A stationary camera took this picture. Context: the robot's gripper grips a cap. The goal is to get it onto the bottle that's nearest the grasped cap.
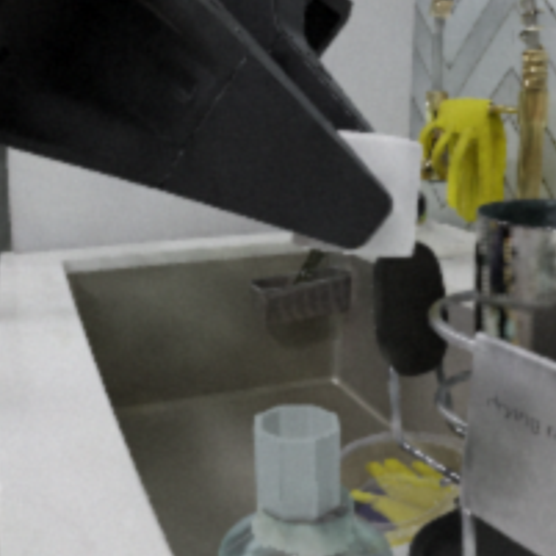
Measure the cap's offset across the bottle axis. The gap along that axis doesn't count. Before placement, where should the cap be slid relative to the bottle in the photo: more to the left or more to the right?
It should be slid more to the left.
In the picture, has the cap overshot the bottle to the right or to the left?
It has overshot to the right.
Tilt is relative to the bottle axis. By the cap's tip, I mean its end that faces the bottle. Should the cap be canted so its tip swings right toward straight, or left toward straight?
Right
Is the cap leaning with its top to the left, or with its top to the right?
Top to the right
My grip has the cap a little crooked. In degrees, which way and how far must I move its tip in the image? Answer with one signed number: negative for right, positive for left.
-4°
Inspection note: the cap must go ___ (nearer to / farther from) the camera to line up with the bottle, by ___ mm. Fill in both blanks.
Nearer to, 3.0 mm
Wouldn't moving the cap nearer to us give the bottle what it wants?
Yes
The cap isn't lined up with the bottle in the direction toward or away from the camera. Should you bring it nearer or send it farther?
Nearer
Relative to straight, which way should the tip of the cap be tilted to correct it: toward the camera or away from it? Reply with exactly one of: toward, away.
away
